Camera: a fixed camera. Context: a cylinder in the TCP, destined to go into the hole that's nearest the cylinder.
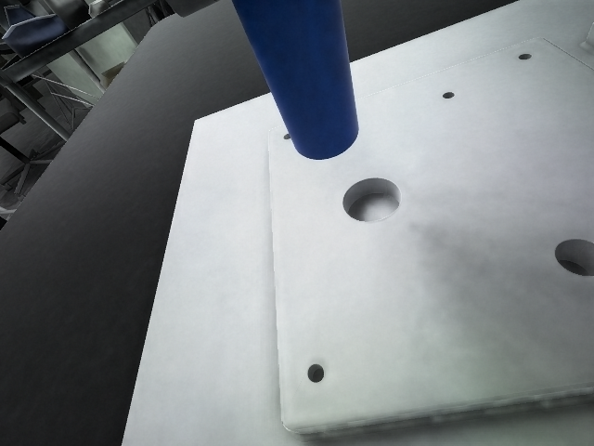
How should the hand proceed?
Tilt the cylinder's upper end 10° further from the camera, pivoting on its bottom. Shift the cylinder 7.6 mm to the right. Then slide it straight in.
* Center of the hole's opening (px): (371, 198)
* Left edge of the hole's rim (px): (343, 205)
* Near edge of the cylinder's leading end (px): (330, 159)
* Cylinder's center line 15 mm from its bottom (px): (310, 81)
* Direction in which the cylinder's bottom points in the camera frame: [0.28, 0.45, 0.85]
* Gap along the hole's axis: 27.5 mm
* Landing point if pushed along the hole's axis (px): (346, 205)
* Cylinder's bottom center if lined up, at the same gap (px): (356, 123)
